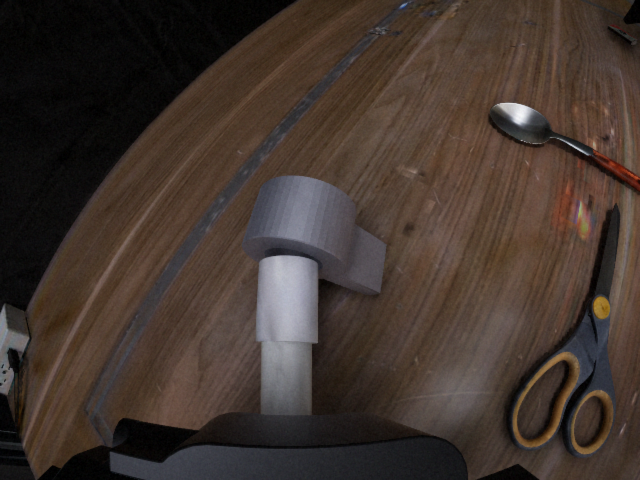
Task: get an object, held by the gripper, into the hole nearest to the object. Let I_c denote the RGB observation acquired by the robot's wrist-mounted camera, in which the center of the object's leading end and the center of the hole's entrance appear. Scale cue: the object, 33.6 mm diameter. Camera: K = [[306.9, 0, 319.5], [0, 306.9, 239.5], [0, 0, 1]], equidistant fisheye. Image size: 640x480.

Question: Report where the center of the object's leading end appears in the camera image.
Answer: [288, 264]

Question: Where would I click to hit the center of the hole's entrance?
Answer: [293, 260]

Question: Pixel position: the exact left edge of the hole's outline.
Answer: [264, 253]

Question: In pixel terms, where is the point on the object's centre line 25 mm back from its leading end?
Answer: [287, 308]

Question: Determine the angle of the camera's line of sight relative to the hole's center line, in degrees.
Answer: 72

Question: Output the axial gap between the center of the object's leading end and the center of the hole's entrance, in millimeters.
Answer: 3

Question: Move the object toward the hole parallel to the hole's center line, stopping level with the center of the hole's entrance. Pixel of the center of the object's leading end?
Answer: [290, 258]

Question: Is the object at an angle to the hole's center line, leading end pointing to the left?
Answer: yes

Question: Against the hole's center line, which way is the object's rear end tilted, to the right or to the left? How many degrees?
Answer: 12° right

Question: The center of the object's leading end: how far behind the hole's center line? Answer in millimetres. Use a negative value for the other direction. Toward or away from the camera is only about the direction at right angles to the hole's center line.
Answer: -2

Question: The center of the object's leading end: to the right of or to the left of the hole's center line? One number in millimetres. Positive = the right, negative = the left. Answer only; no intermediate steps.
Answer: -2
